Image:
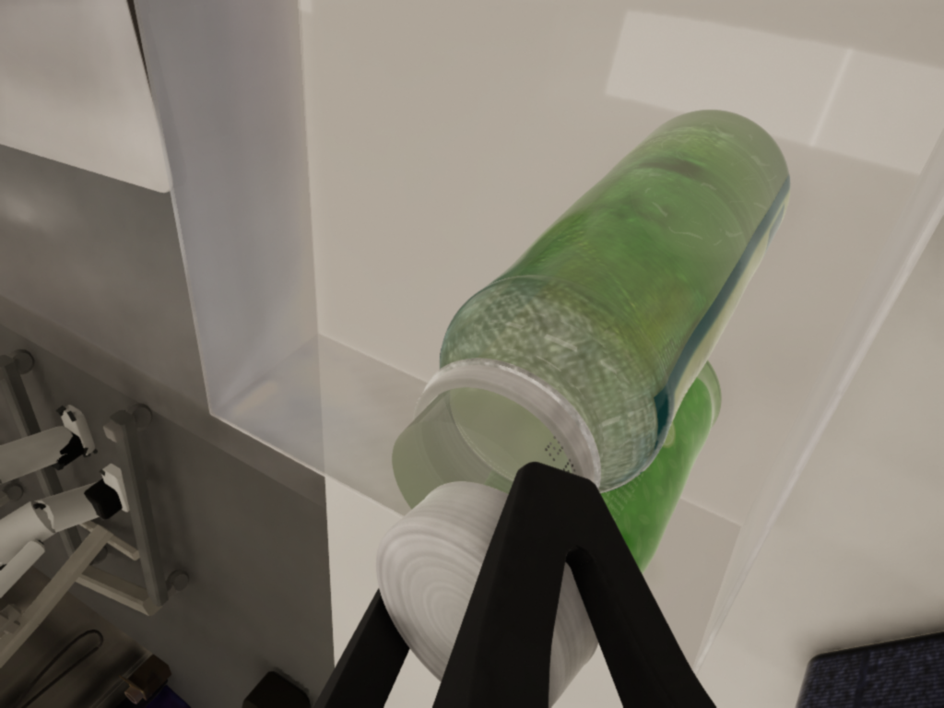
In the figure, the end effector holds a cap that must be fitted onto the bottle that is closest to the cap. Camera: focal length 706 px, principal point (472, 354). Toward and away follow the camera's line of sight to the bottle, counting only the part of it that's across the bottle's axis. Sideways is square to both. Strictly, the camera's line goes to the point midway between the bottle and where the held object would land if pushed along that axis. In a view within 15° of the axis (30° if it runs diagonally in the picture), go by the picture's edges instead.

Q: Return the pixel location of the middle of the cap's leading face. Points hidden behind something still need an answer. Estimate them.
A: (501, 578)

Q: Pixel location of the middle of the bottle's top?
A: (466, 495)

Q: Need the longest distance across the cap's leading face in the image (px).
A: 230 px

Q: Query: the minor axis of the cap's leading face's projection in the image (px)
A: 131 px

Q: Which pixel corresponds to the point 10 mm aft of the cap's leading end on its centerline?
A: (468, 613)

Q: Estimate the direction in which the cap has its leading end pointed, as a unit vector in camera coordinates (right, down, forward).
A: [0.61, -0.38, 0.70]

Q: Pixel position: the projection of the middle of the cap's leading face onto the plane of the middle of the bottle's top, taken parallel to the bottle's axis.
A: (521, 547)

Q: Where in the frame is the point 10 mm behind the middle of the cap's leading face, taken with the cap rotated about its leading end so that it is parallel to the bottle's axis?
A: (474, 620)

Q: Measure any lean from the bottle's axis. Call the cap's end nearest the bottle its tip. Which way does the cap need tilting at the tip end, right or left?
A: Left

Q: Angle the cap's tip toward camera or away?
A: toward

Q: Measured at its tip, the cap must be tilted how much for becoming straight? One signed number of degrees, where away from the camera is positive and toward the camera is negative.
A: -2.3°

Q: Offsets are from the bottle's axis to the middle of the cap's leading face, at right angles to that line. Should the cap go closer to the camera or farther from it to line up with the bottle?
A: Closer

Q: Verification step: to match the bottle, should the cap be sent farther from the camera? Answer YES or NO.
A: NO

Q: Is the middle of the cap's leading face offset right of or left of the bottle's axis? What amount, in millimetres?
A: right, 14.1 mm

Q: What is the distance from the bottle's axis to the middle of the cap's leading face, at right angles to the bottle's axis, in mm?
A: 14.3 mm
